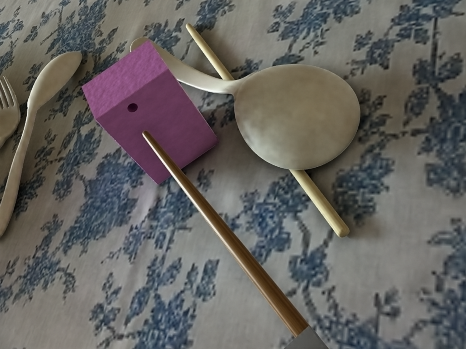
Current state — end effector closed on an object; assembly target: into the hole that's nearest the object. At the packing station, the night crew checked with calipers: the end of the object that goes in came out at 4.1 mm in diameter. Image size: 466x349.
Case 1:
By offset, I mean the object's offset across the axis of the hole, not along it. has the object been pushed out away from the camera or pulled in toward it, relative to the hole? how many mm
pulled in toward the camera, 3 mm

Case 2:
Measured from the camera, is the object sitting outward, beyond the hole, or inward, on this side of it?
Inward

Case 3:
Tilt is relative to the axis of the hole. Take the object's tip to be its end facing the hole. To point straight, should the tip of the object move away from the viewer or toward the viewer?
away

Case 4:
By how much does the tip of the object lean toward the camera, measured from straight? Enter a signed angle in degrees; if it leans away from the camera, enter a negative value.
6°

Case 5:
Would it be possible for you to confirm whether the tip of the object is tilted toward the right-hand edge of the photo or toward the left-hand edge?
It is tilted toward the left-hand edge.
